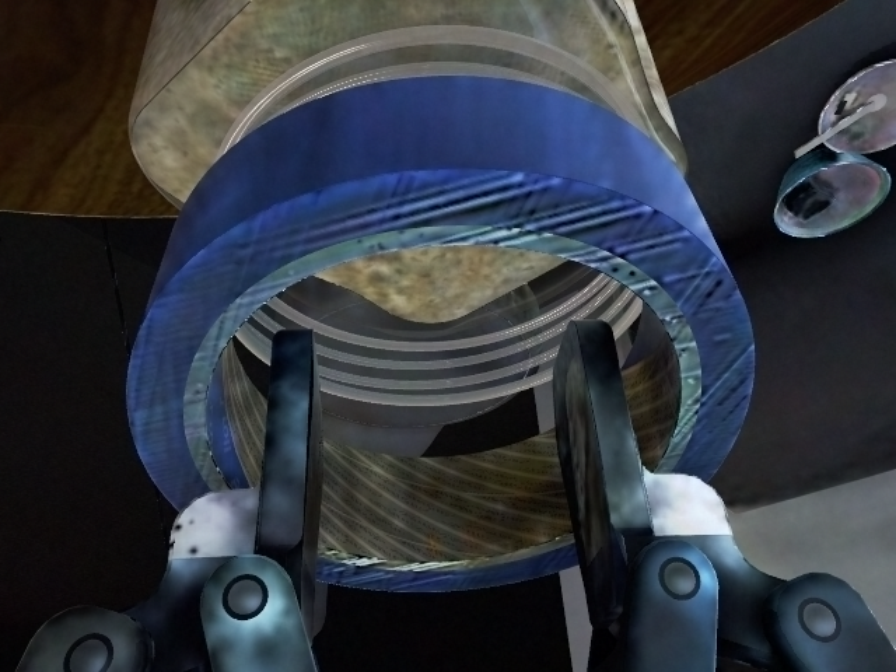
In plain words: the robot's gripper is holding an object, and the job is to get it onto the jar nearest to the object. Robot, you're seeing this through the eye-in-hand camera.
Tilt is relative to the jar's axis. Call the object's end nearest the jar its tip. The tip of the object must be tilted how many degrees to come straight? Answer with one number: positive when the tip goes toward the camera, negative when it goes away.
+11.2°

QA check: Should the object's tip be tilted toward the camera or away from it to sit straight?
The tip should be tilted 11.2° toward the camera.

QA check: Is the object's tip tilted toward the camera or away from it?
The tip is tilted 11.2° away from the camera.

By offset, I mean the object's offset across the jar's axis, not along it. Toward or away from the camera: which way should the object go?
Away from the camera

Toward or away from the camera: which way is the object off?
Toward the camera
